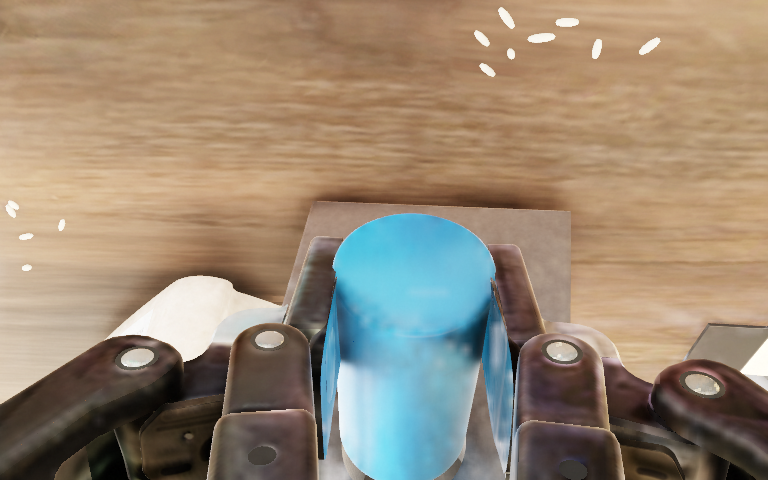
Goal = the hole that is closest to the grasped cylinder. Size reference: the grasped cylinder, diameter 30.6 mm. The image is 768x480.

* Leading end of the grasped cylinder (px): (402, 427)
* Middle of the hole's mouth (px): (403, 441)
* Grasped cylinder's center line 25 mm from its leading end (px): (407, 370)
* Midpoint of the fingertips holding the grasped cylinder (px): (412, 284)
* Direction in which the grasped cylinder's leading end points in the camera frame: [-0.02, 0.69, 0.73]
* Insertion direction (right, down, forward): [0.12, 0.62, 0.77]
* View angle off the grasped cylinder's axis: 29°
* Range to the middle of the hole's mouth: 19.6 cm
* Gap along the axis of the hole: 12.1 mm
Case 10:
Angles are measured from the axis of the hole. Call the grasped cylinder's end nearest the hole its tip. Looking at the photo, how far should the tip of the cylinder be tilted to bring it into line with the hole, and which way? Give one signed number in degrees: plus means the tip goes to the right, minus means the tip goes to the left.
9°
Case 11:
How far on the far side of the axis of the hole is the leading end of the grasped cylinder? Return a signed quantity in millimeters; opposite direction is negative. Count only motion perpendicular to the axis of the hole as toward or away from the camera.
-2.1
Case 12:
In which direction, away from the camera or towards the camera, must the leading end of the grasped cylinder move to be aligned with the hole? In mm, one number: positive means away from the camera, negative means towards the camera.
2.1
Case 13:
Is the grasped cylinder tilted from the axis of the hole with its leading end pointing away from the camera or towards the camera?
Towards
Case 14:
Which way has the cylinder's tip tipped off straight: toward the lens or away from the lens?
Toward the lens, by 3°.
